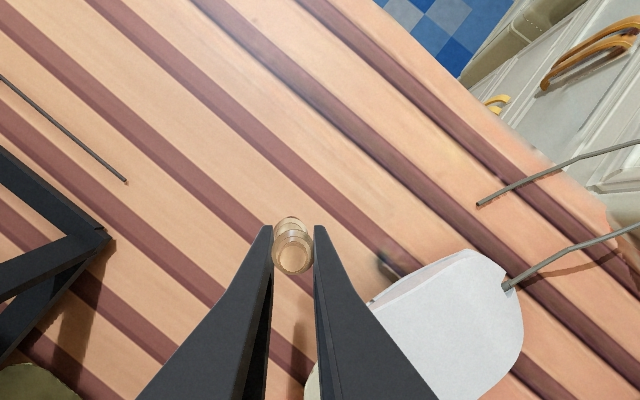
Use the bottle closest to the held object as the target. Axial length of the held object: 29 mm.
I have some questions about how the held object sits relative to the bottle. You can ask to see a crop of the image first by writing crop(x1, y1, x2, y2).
crop(240, 200, 340, 300)
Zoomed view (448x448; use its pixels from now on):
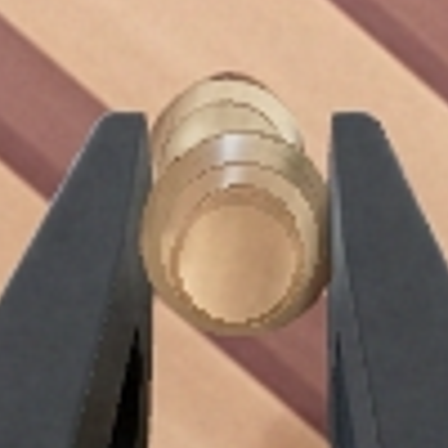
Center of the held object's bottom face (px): (243, 218)
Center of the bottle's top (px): (224, 170)
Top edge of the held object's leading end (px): (244, 128)
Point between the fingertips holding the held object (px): (240, 160)
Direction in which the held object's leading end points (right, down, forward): [-0.06, 0.06, 1.00]
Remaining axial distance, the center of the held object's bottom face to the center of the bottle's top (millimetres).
Unclear from nearly end-on: roughly 0 to 12 mm. A side view would settle it.
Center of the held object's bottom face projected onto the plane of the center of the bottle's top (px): (243, 216)
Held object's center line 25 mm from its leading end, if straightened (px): (243, 264)
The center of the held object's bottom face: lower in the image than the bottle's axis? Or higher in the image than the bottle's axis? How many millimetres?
Lower, 3.6 mm
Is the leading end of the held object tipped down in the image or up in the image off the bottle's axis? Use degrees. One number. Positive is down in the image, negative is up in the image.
1
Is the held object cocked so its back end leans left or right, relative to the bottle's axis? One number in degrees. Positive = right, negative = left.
-1
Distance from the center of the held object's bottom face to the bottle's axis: 3.9 mm
